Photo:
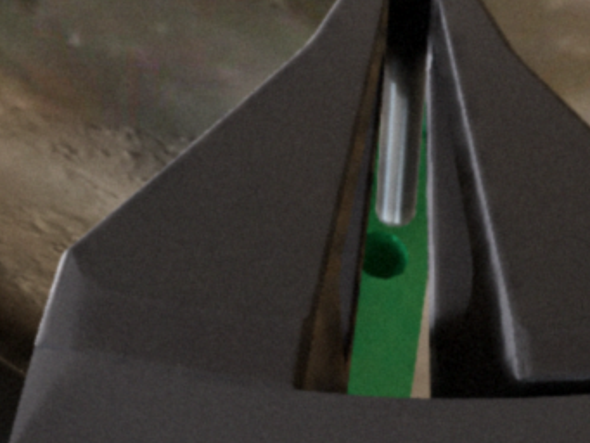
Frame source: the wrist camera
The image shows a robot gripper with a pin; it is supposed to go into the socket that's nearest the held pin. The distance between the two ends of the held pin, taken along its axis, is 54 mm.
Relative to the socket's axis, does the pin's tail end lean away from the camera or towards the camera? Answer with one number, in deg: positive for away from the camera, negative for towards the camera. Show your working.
Leading end at (395, 218)
30 mm back along its center line: (404, 81)
If it were straight, that would be at (436, 123)
The difference has a component of 35.6 px away from the camera
At about 4.36 px/mm, that's 35.6 / 4.36 = 8.2 mm
Its tail end leans asin(8.2 / 30) = 16° that way, so its leading end points towards the camera
Final answer: 16
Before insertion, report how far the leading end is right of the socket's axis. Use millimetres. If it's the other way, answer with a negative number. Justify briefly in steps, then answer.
Leading end at (395, 218), socket at (381, 254)
Gap along the axis ≈ 15.2 mm
Pushed straight in, it lands at (378, 255)
Its miss has a component of 2.4 px left
Scale that way ≈ 4.9 px/mm
Offset = 2.4 / 4.9 = 0.5 mm
Final answer: -0.5
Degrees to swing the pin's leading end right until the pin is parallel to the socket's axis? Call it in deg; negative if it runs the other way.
-15
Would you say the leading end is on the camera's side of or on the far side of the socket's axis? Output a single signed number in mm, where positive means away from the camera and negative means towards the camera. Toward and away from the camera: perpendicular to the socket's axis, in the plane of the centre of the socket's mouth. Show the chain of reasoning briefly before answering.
Leading end at (395, 218), socket at (381, 254)
Gap along the axis ≈ 15.2 mm
Pushed straight in, it lands at (378, 255)
Its miss has a component of 1.4 px towards the camera
Scale that way ≈ 4.05 px/mm
Offset = 1.4 / 4.05 = 0.3 mm
Final answer: -0.3
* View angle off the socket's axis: 31°
